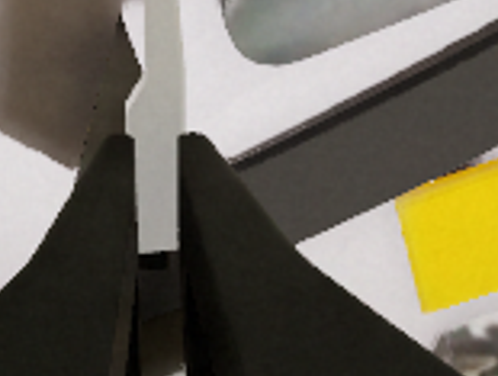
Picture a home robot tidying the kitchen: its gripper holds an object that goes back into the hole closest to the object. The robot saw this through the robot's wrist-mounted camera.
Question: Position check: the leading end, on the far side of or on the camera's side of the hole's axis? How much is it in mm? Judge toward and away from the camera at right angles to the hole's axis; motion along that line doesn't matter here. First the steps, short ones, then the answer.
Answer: Leading end at [158, 248], hole at [138, 259]
Gap along the axis ≈ 2.6 mm
Pushed straight in, it lands at [154, 264]
Its miss has a component of 1.9 px towards the camera
Scale that way ≈ 5.48 px/mm
Offset = 1.9 / 5.48 = 0.3 mm
=> Camera's side, 0.3 mm
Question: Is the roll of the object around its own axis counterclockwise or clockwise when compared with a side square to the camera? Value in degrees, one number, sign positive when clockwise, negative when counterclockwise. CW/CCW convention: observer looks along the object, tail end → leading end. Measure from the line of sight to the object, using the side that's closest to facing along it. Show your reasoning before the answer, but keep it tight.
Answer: Across its leading end, its midline runs from [132, 251] to [184, 245]
Square to the camera, that would run from [132, 249] to [185, 247]
So it's rolled about 6° counterclockwise
=> -6
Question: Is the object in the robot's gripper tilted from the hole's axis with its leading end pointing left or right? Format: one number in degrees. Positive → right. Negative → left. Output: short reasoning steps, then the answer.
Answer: Leading end at [158, 248]
30 mm back along its center line: [150, 36]
If it were straight, that would be at [208, 30]
The difference has a component of 54.9 px left
At about 9.85 px/mm, that's 54.9 / 9.85 = 5.6 mm
Its tail end leans asin(5.6 / 30) = 11° that way, so its leading end points right
=> 11
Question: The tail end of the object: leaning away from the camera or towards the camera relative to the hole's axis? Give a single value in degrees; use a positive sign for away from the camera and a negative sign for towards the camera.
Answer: -5
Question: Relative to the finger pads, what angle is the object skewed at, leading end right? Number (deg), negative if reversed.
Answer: 1
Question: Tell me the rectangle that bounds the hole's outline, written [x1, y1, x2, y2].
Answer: [106, 247, 170, 270]
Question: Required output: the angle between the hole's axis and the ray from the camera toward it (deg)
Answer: 48°
